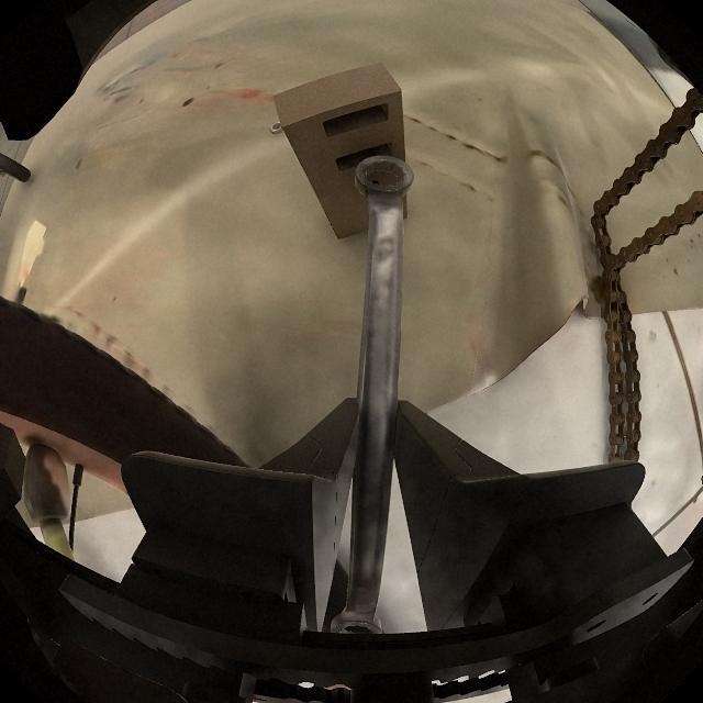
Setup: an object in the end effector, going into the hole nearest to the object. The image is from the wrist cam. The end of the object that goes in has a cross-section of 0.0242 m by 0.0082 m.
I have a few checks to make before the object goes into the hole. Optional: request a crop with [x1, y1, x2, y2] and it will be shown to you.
[290, 70, 560, 340]
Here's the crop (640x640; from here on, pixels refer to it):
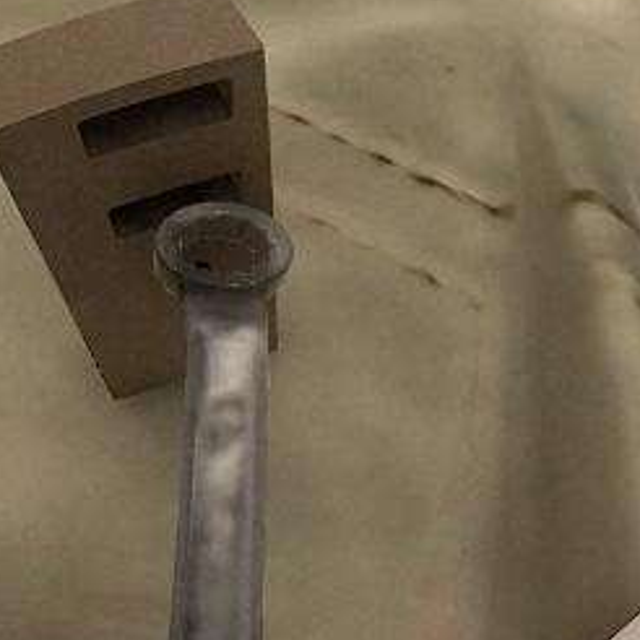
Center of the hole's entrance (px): (178, 204)
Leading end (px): (222, 212)
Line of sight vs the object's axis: 52 deg
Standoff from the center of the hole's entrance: 5.0 mm
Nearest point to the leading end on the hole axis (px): (186, 223)
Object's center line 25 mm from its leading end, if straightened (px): (270, 317)
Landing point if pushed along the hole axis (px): (213, 194)
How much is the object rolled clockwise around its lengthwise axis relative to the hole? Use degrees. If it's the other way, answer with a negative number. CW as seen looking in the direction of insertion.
+8
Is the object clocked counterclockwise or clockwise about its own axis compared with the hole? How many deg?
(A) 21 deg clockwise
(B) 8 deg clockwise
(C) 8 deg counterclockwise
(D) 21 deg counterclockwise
B
